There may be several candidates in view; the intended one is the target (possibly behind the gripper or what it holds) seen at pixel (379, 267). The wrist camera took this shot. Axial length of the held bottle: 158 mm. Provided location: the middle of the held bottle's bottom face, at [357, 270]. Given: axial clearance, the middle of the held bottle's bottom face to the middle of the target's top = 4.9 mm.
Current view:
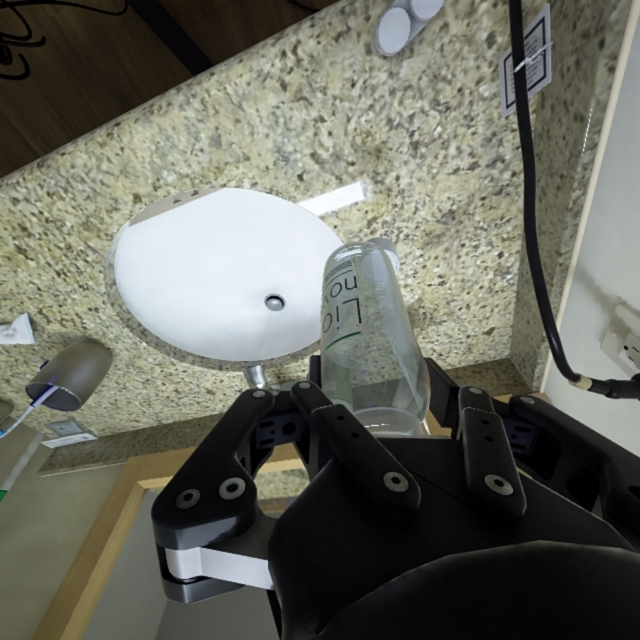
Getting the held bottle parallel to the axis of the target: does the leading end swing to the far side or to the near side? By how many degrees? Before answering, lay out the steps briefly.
If it were straight, the held bottle would be seen about 30° from end-on
It's seen about 36° from end-on
Its rear end leans 36 - 30 = 6° to the far side, so its leading end points to the near side
Answer: Far side, 6°
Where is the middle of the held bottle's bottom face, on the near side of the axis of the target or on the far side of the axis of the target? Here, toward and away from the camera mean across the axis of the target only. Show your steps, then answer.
Leading end at [357, 270], target at [379, 267]
Gap along the axis ≈ 4.9 mm
Pushed straight on, it lands at [356, 267]
Its miss has a component of 6.2 px to the near side
Scale that way ≈ 1.04 px/mm
Offset = 6.2 / 1.04 = 6.0 mm
Answer: Near side
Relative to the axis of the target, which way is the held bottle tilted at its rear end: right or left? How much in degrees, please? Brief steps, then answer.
Leading end at [357, 270]
50 mm back along its center line: [362, 311]
If it were straight, that would be at [363, 306]
The difference has a component of 1.6 px left
At about 1.46 px/mm, that's 1.6 / 1.46 = 1.1 mm
Its rear end leans asin(1.1 / 50) = 1° that way, so its leading end points right
Answer: Left, 1°
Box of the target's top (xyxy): [359, 249, 399, 284]
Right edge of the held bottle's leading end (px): [390, 261]
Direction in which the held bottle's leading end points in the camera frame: [0.02, -0.71, 0.71]
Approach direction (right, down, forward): [0.02, -0.64, 0.77]
